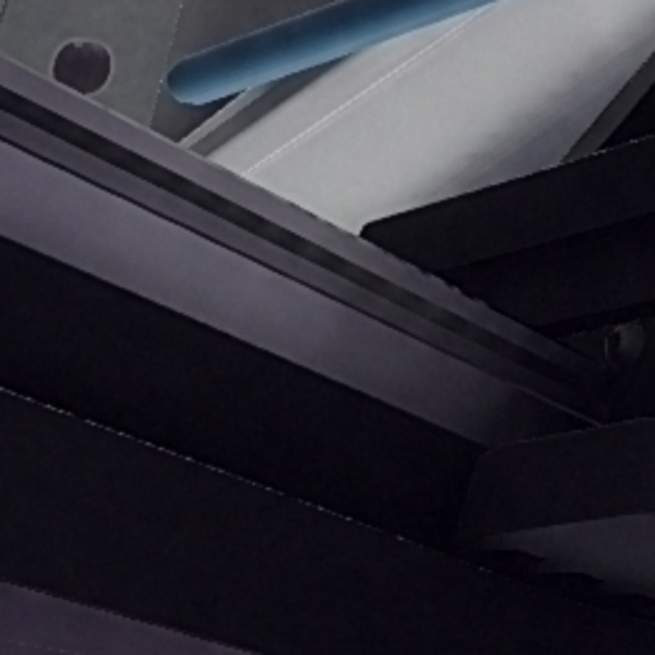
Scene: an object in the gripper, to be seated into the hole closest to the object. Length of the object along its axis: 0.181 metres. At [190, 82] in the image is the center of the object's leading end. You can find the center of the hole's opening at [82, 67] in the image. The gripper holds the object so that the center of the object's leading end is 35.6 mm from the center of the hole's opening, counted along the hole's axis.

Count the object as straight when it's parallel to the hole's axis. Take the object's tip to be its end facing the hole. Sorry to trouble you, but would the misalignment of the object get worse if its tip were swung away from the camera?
No
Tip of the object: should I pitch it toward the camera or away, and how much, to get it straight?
Away, 6°
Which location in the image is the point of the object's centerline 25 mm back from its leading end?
[283, 48]
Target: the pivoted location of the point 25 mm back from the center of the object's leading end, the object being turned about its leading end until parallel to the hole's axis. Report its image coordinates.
[267, 55]
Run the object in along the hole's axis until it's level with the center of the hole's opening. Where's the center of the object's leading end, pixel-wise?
[96, 114]
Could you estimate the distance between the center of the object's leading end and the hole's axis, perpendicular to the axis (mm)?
8.5 mm
